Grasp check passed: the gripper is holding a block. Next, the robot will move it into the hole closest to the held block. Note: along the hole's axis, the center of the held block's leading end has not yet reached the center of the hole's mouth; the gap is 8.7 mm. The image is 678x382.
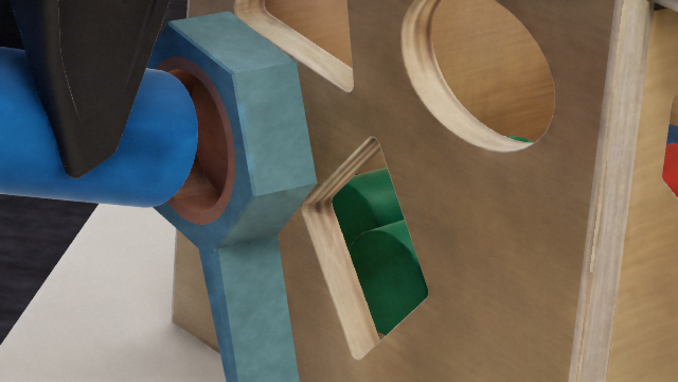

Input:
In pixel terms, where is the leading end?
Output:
(152, 138)

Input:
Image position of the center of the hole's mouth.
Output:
(187, 140)

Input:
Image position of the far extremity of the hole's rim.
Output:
(152, 148)

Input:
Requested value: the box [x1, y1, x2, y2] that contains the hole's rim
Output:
[149, 69, 227, 212]

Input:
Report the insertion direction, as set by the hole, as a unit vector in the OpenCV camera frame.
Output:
[0.81, -0.18, 0.56]

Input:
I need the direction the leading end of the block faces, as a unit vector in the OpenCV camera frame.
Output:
[0.69, 0.08, 0.72]

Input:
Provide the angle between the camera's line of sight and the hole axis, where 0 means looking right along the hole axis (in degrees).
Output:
59.0 deg

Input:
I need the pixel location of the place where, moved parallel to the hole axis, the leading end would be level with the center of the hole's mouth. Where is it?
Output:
(186, 132)

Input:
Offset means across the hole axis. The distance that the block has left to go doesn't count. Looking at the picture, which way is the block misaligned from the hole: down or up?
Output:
Up

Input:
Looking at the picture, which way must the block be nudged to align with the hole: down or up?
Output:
Down

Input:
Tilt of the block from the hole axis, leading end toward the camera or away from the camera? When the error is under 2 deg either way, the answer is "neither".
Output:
away

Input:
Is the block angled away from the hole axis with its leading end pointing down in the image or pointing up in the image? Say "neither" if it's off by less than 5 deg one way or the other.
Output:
down
